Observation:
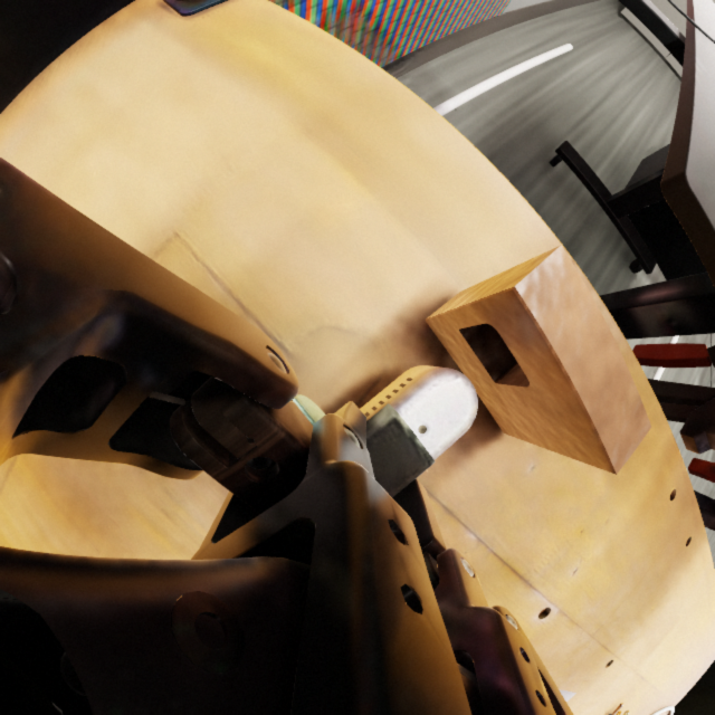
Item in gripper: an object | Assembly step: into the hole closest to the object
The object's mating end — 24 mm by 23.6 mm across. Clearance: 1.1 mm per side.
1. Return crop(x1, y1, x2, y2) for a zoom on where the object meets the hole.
crop(330, 250, 600, 520)
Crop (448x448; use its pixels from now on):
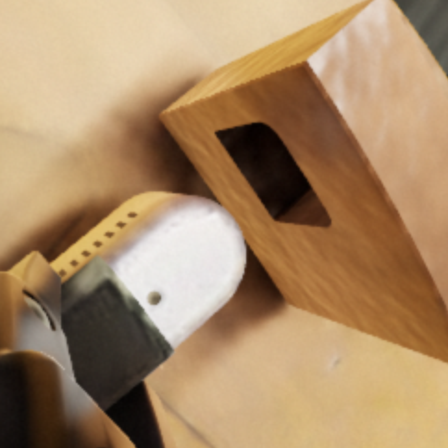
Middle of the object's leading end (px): (214, 215)
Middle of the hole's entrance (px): (271, 176)
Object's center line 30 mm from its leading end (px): (101, 313)
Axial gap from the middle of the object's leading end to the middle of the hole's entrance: 14.4 mm
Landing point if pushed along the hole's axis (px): (263, 171)
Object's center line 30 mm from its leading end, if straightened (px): (99, 310)
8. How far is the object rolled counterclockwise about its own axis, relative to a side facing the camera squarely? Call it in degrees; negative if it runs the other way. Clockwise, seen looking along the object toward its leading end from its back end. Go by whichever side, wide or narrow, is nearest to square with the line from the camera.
-19
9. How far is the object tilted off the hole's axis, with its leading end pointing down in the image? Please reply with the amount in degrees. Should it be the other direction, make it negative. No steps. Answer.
-1
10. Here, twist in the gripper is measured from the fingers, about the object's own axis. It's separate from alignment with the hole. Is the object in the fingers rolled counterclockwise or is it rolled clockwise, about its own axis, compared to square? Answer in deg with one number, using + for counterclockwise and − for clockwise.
-3
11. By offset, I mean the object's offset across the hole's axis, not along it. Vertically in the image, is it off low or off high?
High
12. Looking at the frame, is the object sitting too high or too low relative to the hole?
Too high
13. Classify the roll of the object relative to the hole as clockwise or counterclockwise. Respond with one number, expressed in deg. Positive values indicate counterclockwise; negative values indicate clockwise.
-2
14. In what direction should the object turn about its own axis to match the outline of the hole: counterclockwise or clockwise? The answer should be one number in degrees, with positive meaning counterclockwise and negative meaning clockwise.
2
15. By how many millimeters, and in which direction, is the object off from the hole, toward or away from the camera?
1.6 mm away from the camera
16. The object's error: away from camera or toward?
Away from the camera.
